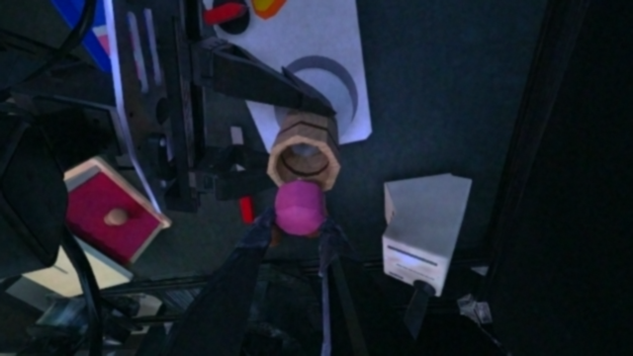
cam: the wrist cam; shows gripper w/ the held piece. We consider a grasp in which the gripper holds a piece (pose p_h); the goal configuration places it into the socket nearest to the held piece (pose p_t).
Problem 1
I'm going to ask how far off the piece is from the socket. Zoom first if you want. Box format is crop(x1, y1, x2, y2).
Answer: crop(250, 120, 380, 250)
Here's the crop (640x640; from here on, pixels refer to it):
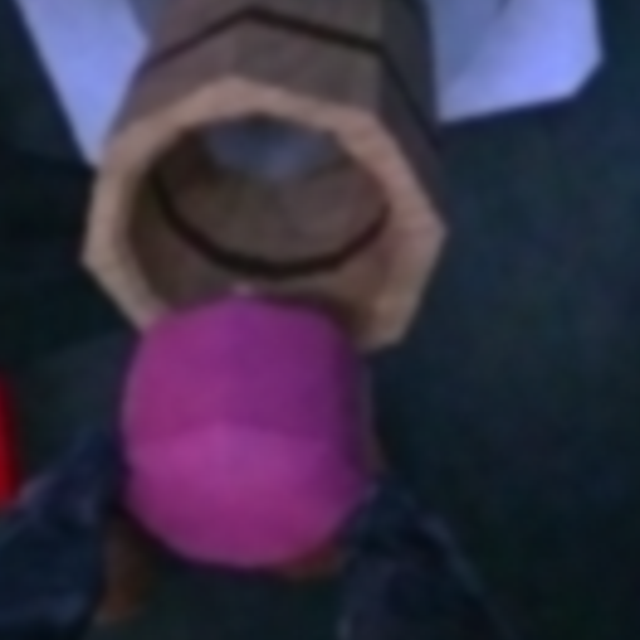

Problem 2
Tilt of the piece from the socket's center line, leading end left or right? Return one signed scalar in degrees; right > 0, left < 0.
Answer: -5

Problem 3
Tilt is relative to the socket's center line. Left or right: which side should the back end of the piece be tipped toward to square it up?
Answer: Left

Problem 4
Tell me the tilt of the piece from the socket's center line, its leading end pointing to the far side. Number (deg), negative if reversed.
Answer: -15

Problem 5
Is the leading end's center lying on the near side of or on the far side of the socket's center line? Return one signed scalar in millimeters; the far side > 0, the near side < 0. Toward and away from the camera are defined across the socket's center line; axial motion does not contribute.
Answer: 9.7

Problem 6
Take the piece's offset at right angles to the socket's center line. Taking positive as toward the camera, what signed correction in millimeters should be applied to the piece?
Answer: +9.7 mm

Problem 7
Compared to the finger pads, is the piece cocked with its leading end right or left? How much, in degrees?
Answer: 0°
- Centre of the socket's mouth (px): (262, 244)
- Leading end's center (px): (251, 342)
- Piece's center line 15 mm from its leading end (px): (243, 448)
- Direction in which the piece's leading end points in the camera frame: [0.01, -0.78, 0.63]
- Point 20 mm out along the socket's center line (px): (243, 345)
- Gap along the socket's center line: 7.2 mm
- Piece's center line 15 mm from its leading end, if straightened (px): (236, 425)
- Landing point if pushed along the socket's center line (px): (257, 307)
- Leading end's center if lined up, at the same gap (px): (256, 278)
